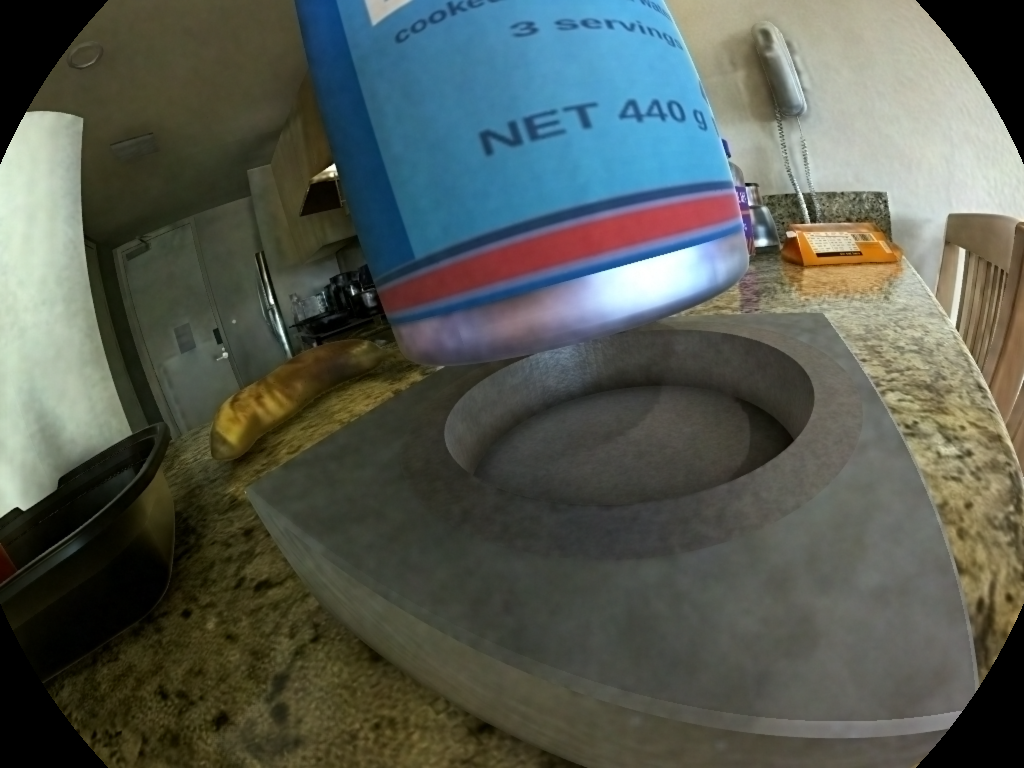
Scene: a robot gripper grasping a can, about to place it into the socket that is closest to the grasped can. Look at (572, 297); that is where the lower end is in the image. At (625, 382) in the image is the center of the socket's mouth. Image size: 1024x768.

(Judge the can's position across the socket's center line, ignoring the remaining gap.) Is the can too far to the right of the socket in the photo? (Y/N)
N

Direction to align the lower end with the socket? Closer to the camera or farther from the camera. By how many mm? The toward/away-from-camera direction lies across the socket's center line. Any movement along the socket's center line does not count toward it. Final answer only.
Closer, 7.1 mm

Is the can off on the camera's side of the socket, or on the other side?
the other side

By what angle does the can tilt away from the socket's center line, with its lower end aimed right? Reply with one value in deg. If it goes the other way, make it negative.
4

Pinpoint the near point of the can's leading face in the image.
(567, 351)

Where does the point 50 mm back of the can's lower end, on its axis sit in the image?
(500, 77)

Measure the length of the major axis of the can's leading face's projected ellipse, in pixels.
355 px

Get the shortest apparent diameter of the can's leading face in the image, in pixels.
70 px

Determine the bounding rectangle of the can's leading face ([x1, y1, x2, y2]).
[405, 257, 748, 371]

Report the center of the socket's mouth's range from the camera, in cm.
7.8 cm

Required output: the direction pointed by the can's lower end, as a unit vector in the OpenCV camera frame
[0.30, 0.90, 0.33]

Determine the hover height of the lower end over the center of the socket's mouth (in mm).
17.4 mm

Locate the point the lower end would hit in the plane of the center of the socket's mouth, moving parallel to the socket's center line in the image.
(587, 375)

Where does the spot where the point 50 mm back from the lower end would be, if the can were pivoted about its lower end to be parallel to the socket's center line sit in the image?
(518, 72)
